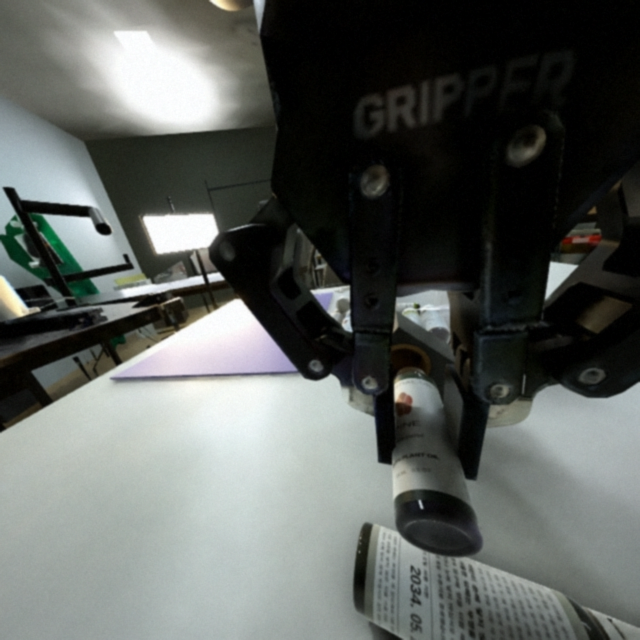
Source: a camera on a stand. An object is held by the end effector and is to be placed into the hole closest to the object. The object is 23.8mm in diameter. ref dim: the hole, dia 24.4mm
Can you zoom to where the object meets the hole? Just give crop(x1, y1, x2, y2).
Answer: crop(240, 290, 560, 610)
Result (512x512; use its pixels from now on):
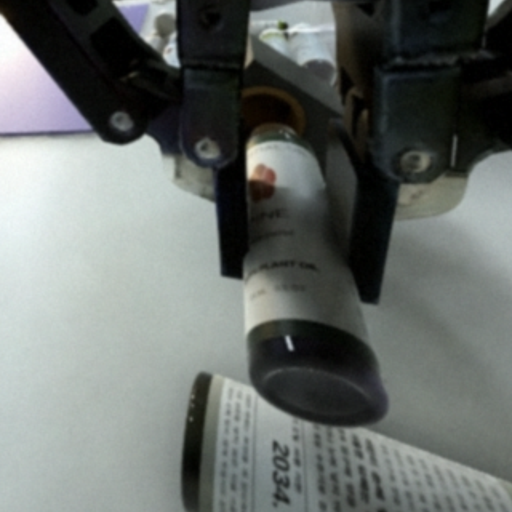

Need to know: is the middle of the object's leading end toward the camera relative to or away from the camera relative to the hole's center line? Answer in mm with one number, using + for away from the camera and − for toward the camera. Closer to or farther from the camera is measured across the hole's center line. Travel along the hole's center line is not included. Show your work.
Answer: Leading end at [273, 140], hole at [261, 121]
Gap along the axis ≈ 7.6 mm
Pushed straight in, it lands at [270, 128]
Its miss has a component of 7.3 px away from the camera
Scale that way ≈ 2.24 px/mm
Offset = 7.3 / 2.24 = 3.3 mm
Answer: 3.3

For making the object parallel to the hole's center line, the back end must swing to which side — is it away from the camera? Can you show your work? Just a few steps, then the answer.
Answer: If it were straight, the object would be seen about 37° from end-on
It's seen about 40° from end-on
Its back end leans 40 - 37 = 3° away from the camera, so its leading end points toward the camera
Answer: no

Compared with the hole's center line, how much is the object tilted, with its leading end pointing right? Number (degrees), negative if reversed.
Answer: 1

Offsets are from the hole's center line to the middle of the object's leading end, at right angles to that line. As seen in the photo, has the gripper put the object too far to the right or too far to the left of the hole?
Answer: It has put it too far to the right.

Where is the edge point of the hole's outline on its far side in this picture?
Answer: [266, 147]

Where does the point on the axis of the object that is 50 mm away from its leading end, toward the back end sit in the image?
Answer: [297, 284]

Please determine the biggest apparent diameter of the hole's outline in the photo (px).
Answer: 69 px

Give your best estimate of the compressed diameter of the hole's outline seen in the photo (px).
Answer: 54 px

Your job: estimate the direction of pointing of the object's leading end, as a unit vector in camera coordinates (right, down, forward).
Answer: [0.26, -0.44, 0.86]

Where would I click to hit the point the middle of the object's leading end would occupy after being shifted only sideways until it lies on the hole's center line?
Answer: [263, 133]
